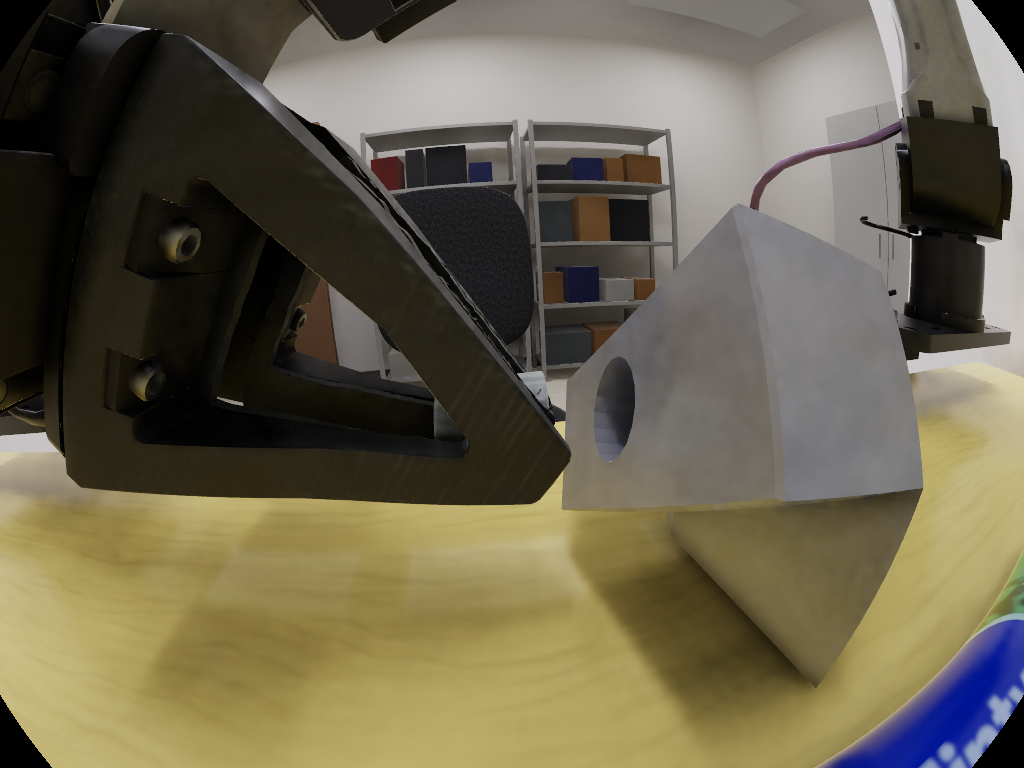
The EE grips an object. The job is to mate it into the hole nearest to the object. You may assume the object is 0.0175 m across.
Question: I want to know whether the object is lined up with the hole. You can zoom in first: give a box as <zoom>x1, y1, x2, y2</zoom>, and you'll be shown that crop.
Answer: <zoom>410, 250, 760, 600</zoom>
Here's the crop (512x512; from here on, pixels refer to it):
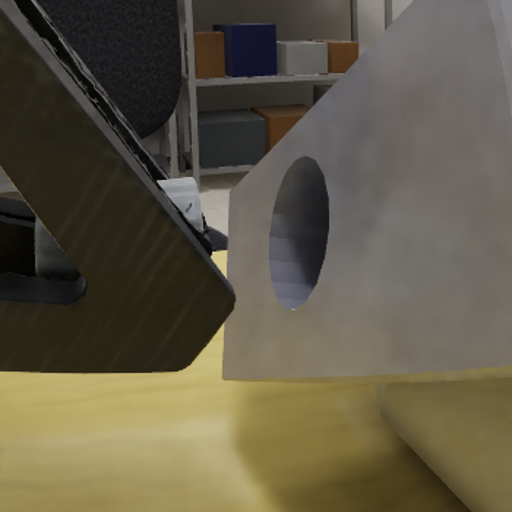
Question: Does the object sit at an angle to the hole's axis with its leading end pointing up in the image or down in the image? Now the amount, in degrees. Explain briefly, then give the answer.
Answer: Leading end at [197, 247]
10 mm back along its center line: [117, 250]
If it were straight, that would be at [118, 239]
The difference has a component of 11.6 px down in the image
At about 8.14 px/mm, that's 11.6 / 8.14 = 1.4 mm
Its rear end leans asin(1.4 / 10) = 8° that way, so its leading end points up in the image
Final answer: up, 8°
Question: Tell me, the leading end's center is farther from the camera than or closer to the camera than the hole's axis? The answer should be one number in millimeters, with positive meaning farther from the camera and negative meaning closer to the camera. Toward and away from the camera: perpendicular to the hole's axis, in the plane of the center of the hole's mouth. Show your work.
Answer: Leading end at [197, 247], hole at [295, 232]
Gap along the axis ≈ 13.8 mm
Pushed straight in, it lands at [300, 257]
Its miss has a component of 7.0 px closer to the camera
Scale that way ≈ 2.87 px/mm
Offset = 7.0 / 2.87 = 2.4 mm
Final answer: -2.4
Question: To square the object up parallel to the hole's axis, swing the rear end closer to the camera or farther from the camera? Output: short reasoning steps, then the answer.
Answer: Leading end at [197, 247]
10 mm back along its center line: [117, 250]
If it were straight, that would be at [118, 239]
The difference has a component of 1.0 px farther from the camera
At about 0.82 px/mm, that's 1.0 / 0.82 = 1.2 mm
Its rear end leans asin(1.2 / 10) = 7° that way, so its leading end points closer to the camera
Final answer: closer
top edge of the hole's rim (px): [302, 155]
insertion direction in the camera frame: [0.98, 0.11, 0.14]
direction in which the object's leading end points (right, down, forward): [1.00, -0.04, 0.03]
